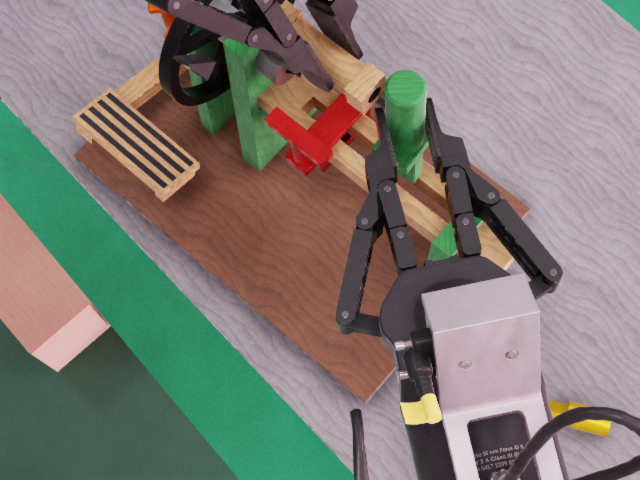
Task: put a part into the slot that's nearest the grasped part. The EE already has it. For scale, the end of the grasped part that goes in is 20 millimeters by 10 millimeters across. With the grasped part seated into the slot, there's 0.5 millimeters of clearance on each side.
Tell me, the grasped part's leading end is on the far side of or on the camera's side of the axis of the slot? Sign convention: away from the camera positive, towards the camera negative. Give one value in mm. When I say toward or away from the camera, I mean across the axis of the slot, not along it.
2

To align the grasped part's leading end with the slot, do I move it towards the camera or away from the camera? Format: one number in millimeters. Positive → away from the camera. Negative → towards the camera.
-2

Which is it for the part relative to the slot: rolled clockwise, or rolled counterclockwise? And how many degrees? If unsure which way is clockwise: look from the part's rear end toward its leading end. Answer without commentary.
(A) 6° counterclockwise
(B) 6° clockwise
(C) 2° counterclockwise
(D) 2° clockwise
A

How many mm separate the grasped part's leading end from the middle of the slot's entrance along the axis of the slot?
3 mm

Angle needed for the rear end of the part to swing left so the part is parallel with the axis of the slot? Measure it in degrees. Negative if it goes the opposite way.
0

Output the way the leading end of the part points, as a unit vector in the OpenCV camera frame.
[0.06, 0.37, 0.93]

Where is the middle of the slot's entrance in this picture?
(400, 175)

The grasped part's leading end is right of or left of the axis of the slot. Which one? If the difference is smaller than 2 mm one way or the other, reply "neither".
Right

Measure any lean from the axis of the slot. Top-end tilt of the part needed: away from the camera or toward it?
The top end needs tilting 4° toward the camera.

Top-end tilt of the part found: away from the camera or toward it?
The top end is tilted 4° away from the camera.

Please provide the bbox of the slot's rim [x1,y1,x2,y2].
[340, 126, 461, 225]

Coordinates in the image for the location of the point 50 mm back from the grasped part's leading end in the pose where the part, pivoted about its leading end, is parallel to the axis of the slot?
(405, 138)

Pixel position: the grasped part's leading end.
(404, 169)
